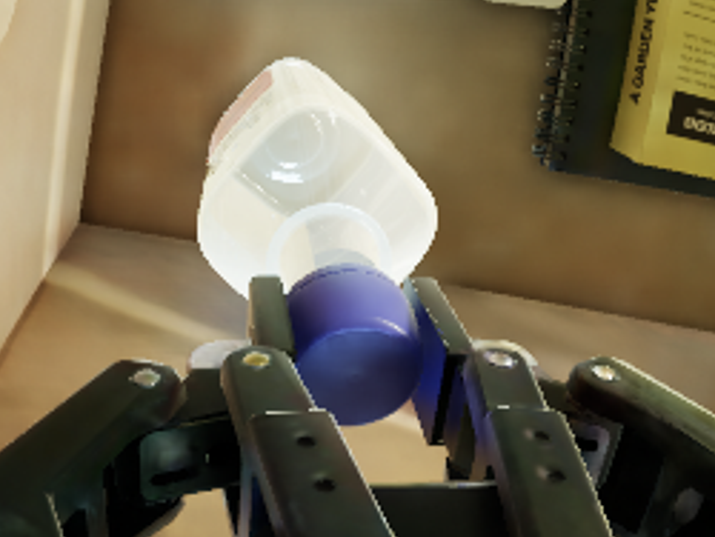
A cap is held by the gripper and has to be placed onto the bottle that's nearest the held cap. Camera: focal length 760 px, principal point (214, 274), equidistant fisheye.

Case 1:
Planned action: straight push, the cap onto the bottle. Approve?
Not yet. Swing the cap's rear end 8° toward the viewer, pivoting on its leading end. Then guide it straight on.

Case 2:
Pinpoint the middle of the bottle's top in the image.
(337, 293)

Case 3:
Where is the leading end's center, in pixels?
(342, 316)

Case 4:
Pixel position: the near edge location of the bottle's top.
(325, 250)

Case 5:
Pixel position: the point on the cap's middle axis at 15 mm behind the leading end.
(351, 358)

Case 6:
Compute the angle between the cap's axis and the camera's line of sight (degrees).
35°

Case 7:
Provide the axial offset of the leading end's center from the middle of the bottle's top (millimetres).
13.9 mm

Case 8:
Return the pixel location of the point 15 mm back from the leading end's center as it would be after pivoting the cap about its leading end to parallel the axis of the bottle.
(350, 349)

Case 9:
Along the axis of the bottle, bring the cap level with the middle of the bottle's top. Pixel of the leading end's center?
(335, 291)

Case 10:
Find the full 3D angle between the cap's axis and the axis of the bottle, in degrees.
8°
